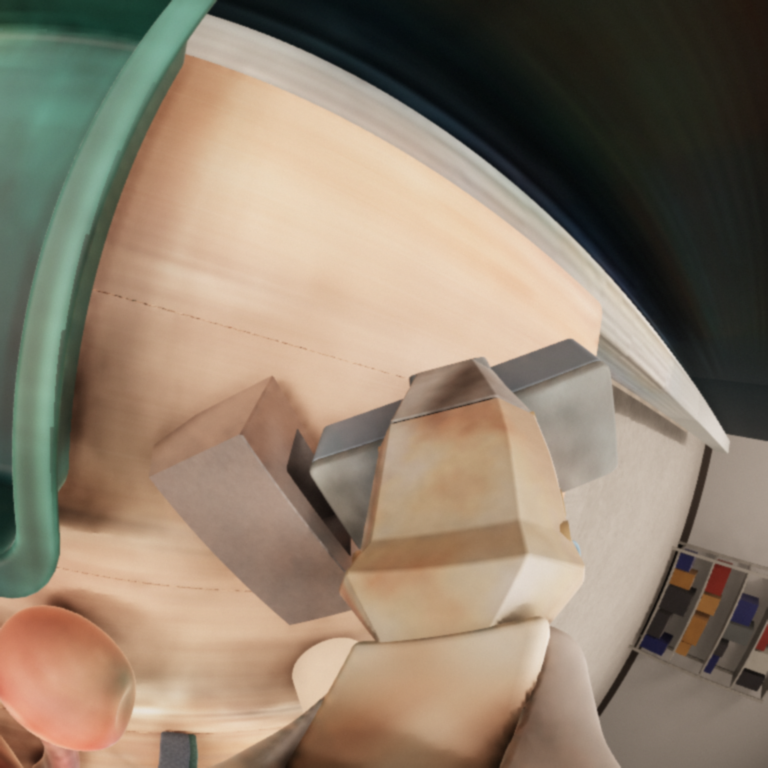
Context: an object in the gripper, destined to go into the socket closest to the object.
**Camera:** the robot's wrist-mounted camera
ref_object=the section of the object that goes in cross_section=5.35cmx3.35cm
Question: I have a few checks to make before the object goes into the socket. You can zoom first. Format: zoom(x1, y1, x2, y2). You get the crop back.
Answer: zoom(280, 320, 720, 760)
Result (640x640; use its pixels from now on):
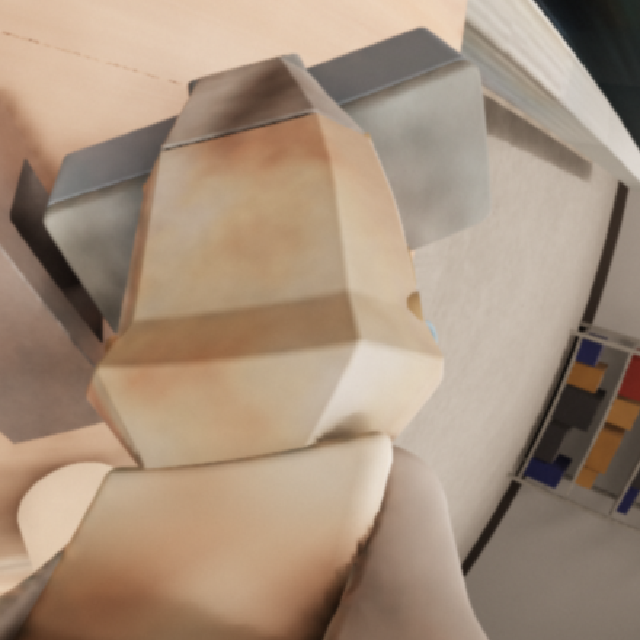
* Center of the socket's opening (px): [62, 251]
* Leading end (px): [87, 249]
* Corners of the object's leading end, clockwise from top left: [59, 158], [124, 270], [116, 339], [37, 220]
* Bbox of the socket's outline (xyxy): [8, 156, 103, 345]
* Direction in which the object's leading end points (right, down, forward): [-0.92, 0.33, 0.19]
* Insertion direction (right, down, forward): [-0.91, 0.41, 0.08]
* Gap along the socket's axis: 0.58 cm
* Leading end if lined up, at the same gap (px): [79, 245]

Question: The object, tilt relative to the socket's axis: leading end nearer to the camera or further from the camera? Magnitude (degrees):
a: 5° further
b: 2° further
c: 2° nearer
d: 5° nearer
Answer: a

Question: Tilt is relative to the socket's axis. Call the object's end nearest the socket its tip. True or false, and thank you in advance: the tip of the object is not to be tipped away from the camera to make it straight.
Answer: True

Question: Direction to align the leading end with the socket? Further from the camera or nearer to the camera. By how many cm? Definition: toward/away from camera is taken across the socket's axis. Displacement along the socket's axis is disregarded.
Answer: Nearer, 0.59 cm

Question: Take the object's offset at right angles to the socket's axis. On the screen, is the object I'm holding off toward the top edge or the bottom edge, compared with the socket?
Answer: bottom

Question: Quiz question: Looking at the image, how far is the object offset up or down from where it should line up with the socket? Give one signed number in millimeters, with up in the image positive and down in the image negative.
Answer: -2.2 mm

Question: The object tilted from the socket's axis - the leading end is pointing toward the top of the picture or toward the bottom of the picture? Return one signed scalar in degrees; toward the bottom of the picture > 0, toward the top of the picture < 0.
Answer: -6

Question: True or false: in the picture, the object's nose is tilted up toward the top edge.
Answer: True
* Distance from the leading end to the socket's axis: 0.63 cm
